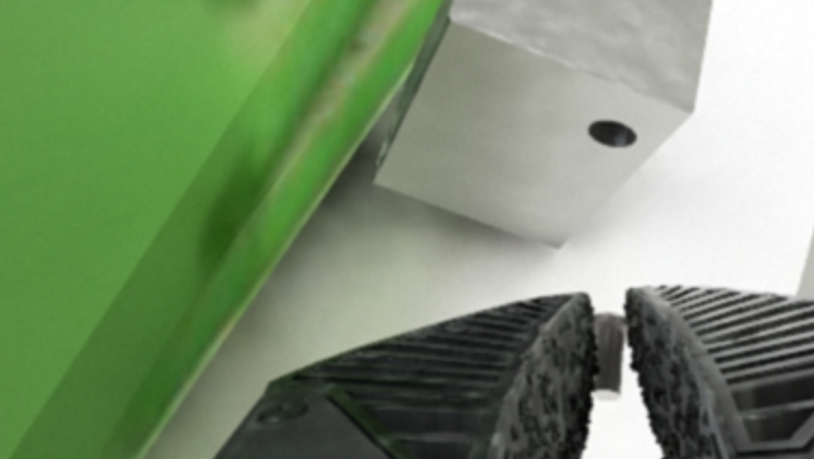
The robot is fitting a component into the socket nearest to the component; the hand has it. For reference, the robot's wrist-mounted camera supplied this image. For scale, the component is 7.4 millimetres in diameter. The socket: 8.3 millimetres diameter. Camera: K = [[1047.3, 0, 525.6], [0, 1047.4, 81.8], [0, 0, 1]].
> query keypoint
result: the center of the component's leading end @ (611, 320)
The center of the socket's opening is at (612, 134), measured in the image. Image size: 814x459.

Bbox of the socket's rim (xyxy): [587, 120, 636, 147]
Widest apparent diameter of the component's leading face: 52 px
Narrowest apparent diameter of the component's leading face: 23 px
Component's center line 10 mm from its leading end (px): (606, 388)
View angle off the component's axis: 64°
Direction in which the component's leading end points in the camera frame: [0.11, -0.78, 0.62]
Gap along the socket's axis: 35.1 mm
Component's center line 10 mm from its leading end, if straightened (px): (598, 389)
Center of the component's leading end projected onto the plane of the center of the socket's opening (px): (652, 113)
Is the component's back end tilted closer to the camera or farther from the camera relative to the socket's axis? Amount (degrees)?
5° closer
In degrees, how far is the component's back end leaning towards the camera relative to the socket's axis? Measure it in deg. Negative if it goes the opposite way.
+5
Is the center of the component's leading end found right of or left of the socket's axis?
Right
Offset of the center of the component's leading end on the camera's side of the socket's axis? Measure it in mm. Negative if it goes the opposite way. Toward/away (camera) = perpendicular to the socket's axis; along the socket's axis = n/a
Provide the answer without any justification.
+8.7
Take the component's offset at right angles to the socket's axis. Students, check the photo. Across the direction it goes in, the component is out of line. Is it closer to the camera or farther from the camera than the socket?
Closer
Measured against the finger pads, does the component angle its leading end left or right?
Right
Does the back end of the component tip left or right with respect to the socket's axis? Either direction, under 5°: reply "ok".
Right
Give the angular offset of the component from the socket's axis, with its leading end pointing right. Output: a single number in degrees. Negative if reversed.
-6
